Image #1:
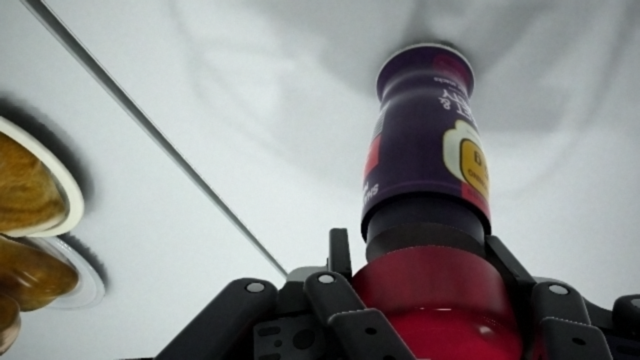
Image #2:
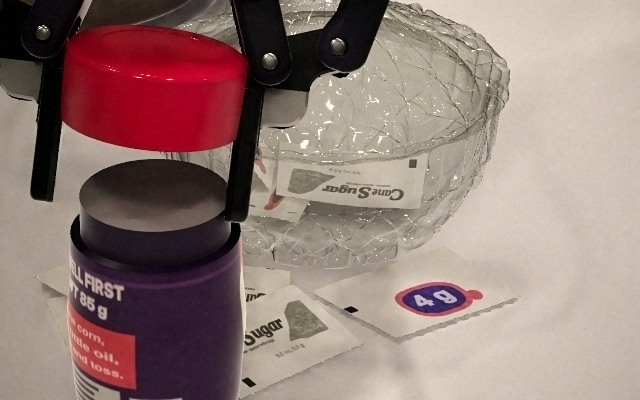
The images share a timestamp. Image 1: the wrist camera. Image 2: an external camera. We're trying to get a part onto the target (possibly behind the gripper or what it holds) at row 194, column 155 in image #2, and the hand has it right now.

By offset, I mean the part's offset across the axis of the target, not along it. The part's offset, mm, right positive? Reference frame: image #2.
-1.1 mm

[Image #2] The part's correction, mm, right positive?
1.1 mm

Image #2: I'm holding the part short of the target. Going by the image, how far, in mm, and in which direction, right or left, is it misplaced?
1.1 mm, left

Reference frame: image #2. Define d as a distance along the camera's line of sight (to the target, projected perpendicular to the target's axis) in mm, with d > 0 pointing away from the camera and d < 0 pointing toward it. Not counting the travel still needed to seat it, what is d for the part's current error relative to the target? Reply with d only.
5.8

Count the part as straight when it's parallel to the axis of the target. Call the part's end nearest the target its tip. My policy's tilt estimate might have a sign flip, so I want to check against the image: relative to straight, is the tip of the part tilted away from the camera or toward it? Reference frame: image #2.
The tip is tilted toward the camera.

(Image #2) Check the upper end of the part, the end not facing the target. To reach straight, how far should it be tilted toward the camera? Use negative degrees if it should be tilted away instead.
9°

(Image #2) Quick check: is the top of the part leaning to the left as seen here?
No.

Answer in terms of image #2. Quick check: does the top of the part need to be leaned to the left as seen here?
Yes.

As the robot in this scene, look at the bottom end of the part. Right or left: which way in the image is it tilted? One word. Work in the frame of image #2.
left
